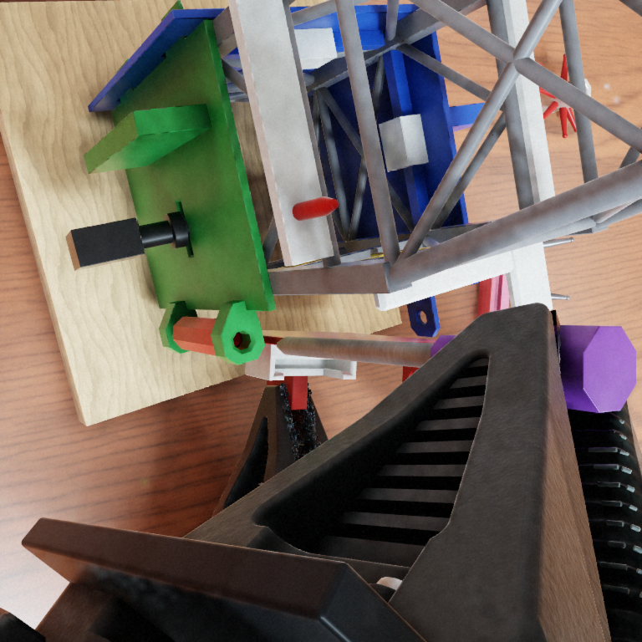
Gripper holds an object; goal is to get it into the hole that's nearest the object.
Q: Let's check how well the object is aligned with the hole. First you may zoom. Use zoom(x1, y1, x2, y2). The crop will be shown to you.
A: zoom(200, 280, 320, 400)
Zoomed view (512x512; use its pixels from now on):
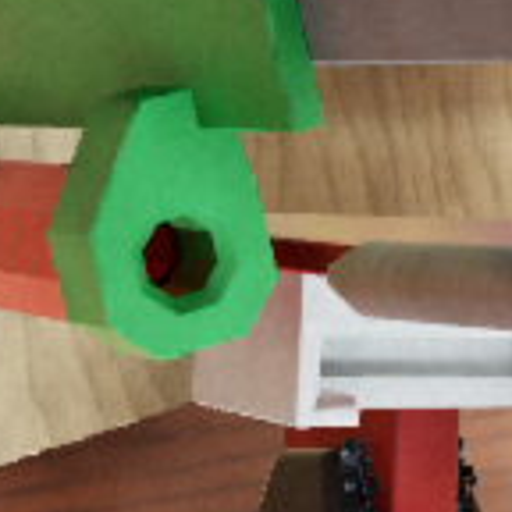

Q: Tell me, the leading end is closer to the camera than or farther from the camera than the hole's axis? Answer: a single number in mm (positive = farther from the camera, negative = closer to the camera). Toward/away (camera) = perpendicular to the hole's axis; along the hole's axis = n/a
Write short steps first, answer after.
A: Leading end at [337, 276], hole at [186, 257]
Gap along the axis ≈ 24.7 mm
Pushed straight in, it lands at [203, 259]
Its miss has a component of 17.0 px farther from the camera
Scale that way ≈ 10.81 px/mm
Offset = 17.0 / 10.81 = 1.6 mm
Answer: +1.6

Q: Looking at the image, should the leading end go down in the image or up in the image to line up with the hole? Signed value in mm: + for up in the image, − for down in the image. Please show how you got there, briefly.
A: Leading end at [337, 276], hole at [186, 257]
Gap along the axis ≈ 24.7 mm
Pushed straight in, it lands at [203, 259]
Its miss has a component of 0.2 px down in the image
Scale that way ≈ 11.85 px/mm
Offset = 0.2 / 11.85 = 0.0 mm
Answer: 0.0

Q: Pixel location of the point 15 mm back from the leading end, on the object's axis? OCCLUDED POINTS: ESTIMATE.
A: [435, 283]

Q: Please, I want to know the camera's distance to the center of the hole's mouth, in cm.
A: 24.3 cm

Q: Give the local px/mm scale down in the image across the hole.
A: 11.9

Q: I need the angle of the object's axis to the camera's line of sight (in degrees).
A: 28

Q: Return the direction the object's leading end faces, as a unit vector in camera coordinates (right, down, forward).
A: [-0.53, 0.00, 0.85]

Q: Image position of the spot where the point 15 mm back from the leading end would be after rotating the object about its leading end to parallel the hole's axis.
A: [432, 287]
